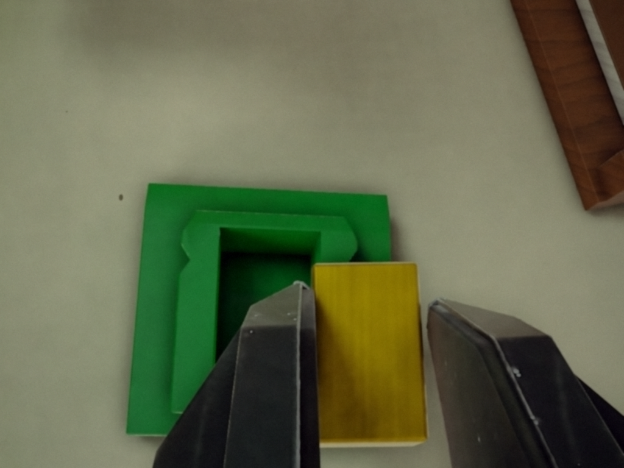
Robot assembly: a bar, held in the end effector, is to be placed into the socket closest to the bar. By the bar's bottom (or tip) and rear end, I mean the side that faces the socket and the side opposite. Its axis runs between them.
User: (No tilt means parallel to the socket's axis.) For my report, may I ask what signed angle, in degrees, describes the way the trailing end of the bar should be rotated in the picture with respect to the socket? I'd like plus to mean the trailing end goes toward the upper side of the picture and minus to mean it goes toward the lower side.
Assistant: -2°
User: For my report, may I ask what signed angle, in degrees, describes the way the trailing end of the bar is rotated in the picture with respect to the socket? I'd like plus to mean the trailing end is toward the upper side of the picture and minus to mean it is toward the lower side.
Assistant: +2°
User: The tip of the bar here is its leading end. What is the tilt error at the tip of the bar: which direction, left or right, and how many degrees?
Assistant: Right, 7°
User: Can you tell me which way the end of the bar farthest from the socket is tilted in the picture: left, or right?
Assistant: Left
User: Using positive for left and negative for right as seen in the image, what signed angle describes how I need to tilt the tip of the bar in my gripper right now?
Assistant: 7°
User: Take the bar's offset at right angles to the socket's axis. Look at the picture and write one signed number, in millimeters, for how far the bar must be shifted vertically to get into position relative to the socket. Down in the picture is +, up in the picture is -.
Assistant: -9 mm
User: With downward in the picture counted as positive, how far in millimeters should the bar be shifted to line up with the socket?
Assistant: -9 mm
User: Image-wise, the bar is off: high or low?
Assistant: Low
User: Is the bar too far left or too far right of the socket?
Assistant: right
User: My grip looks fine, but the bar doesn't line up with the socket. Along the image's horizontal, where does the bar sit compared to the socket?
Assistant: To the right of it.
